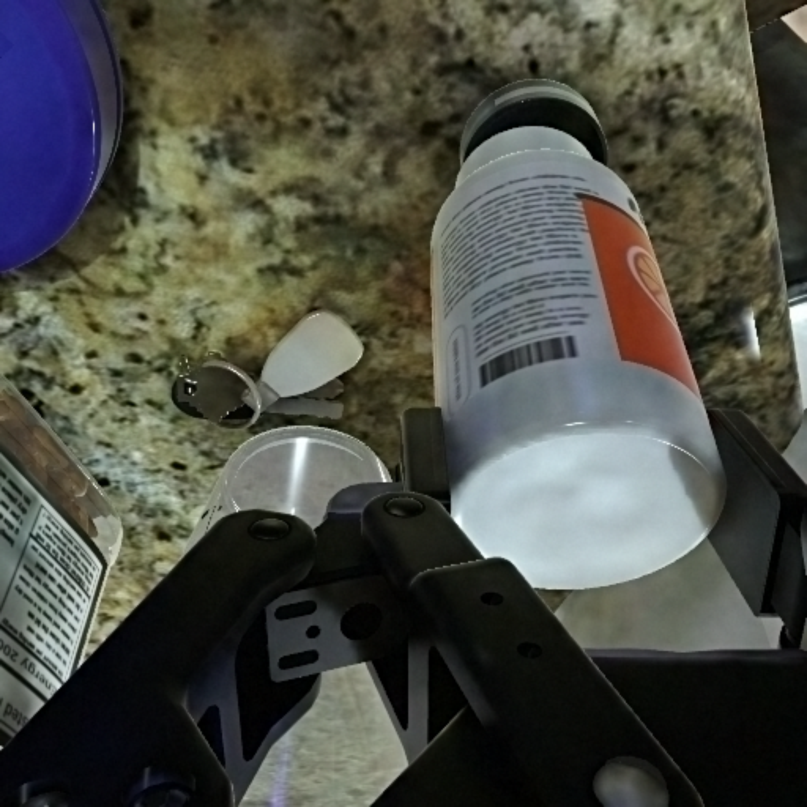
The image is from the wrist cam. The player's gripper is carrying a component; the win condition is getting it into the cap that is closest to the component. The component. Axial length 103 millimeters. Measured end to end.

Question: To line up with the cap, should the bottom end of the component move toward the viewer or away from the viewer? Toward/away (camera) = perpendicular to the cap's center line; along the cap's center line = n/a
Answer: away
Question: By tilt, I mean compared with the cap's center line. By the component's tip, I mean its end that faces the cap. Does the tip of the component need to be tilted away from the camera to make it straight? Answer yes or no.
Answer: yes
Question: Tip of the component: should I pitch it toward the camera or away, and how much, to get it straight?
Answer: Away, 4°
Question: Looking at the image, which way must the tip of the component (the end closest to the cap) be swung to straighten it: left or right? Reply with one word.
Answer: left
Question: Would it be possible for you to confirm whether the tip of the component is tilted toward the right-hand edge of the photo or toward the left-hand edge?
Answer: It is tilted toward the right-hand edge.
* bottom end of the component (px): (525, 191)
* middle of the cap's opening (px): (535, 168)
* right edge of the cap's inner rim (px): (603, 148)
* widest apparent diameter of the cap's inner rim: 141 px
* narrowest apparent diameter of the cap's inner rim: 122 px
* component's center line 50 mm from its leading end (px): (548, 319)
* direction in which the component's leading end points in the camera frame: [0.00, -0.72, 0.69]
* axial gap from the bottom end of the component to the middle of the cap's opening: 16 mm
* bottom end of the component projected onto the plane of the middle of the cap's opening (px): (518, 162)
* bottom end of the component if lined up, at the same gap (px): (543, 198)
